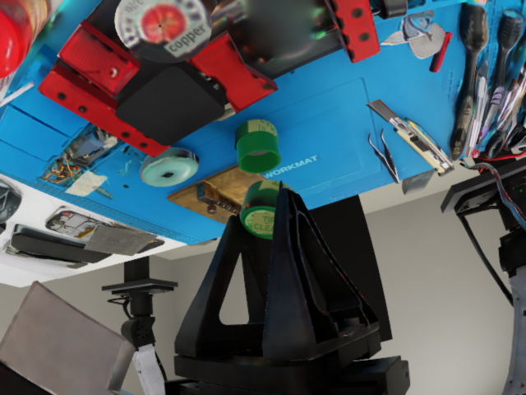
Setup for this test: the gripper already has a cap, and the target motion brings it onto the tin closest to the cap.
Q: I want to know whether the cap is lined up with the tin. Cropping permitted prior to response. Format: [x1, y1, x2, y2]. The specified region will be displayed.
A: [210, 120, 340, 250]
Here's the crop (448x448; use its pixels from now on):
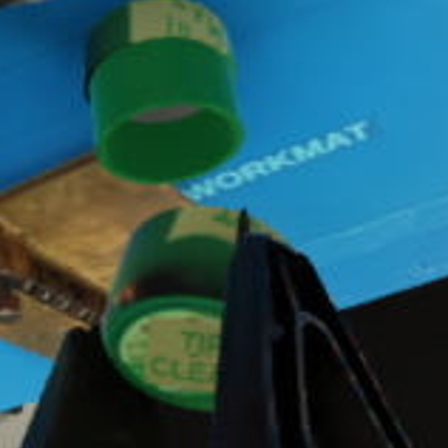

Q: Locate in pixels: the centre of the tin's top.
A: (170, 145)

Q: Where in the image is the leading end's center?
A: (212, 276)

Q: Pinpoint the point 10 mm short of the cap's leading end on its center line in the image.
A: (202, 321)

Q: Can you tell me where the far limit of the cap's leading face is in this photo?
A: (212, 337)

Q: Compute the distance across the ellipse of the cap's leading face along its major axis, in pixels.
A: 184

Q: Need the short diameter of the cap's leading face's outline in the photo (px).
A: 129

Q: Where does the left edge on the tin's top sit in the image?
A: (96, 157)

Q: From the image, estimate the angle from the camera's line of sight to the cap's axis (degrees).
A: 45.7

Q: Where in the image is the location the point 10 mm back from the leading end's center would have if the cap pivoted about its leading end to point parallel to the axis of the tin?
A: (222, 333)

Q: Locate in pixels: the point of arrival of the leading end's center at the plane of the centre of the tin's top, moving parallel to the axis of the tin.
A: (189, 139)

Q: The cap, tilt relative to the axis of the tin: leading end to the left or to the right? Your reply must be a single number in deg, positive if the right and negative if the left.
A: +16.0

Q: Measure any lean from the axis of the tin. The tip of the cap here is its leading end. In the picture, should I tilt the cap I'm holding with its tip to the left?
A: Yes

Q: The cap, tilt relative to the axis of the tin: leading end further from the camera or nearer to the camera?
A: Further

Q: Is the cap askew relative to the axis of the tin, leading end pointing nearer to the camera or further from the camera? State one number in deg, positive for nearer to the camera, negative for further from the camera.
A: -21.8
